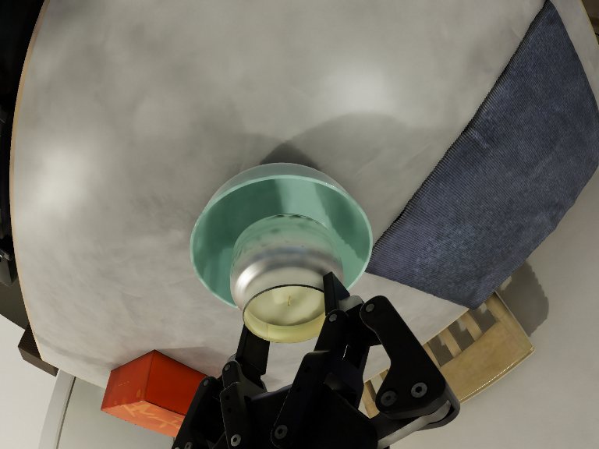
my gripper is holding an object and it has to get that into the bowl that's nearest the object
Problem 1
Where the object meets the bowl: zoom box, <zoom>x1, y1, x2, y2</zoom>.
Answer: <zoom>100, 80, 420, 400</zoom>
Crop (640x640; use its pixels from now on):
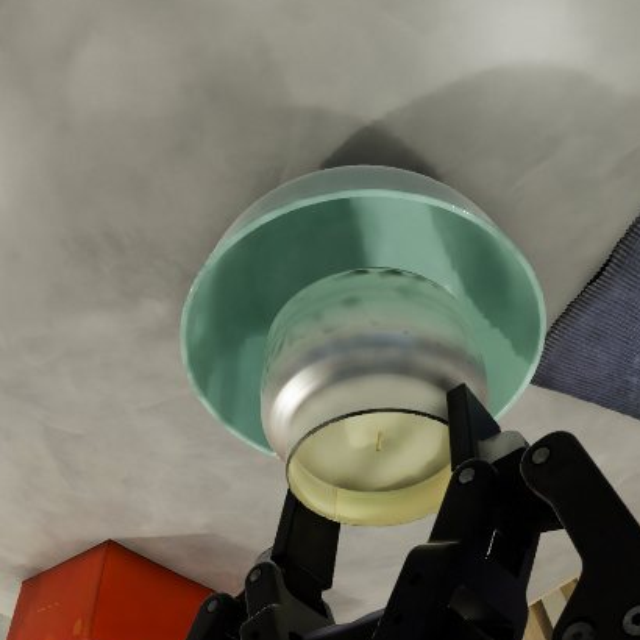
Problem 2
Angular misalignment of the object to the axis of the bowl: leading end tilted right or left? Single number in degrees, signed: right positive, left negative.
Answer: 1
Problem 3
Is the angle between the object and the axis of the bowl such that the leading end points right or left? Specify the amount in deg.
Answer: 1 degree right
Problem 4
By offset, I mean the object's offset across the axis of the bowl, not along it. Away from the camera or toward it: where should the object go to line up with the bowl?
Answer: Away from it
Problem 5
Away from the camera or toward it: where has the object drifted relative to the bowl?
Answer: Toward it
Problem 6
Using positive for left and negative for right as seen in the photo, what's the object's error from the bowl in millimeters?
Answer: -2.1 mm
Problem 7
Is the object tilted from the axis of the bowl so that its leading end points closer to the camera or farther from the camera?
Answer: Farther
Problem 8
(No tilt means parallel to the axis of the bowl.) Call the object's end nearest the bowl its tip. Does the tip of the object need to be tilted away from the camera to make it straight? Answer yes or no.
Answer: no
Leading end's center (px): (370,353)
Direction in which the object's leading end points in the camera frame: [-0.09, -0.54, 0.83]
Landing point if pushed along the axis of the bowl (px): (369,345)
